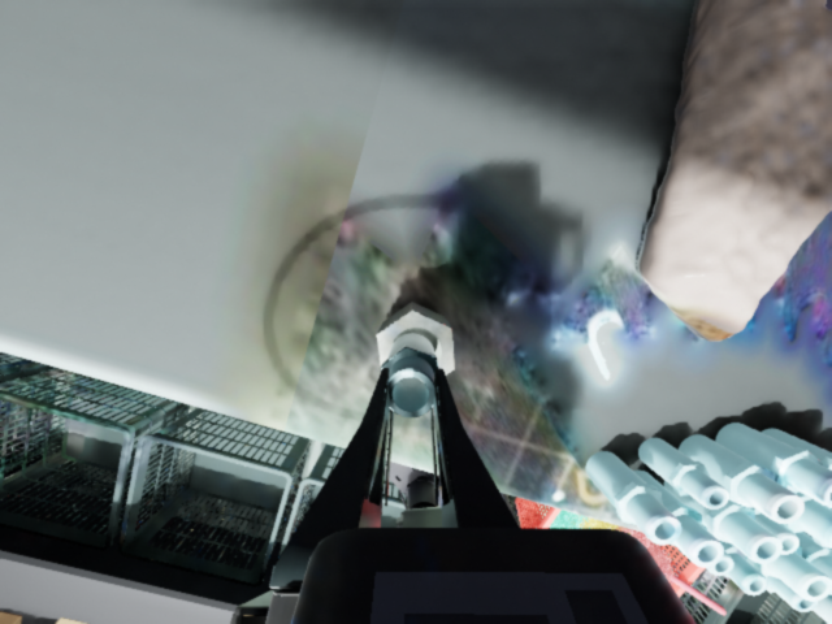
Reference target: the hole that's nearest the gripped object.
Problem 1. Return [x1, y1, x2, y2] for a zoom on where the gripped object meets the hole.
[340, 280, 470, 410]
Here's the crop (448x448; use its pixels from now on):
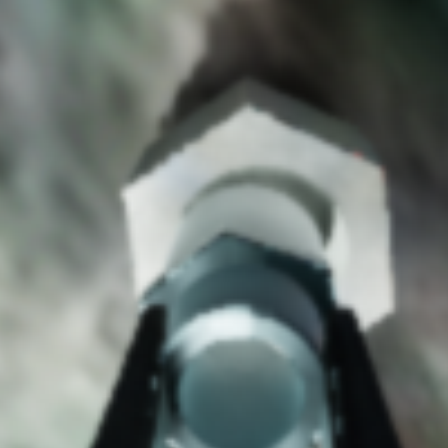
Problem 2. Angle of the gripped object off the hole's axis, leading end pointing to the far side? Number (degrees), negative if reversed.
1
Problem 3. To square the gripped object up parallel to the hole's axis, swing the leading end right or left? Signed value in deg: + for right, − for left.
-1
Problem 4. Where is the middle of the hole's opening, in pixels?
(260, 251)
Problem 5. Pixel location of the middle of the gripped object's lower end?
(247, 259)
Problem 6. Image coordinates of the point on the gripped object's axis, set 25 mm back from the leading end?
(245, 302)
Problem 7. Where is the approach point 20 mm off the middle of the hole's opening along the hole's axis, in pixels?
(263, 285)
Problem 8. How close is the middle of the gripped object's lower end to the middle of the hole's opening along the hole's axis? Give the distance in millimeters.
Can't tell exactly from this far: roughly 0 to 3 mm. A closer look would help.
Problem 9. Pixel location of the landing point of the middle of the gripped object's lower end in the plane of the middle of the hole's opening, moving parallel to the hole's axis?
(247, 258)
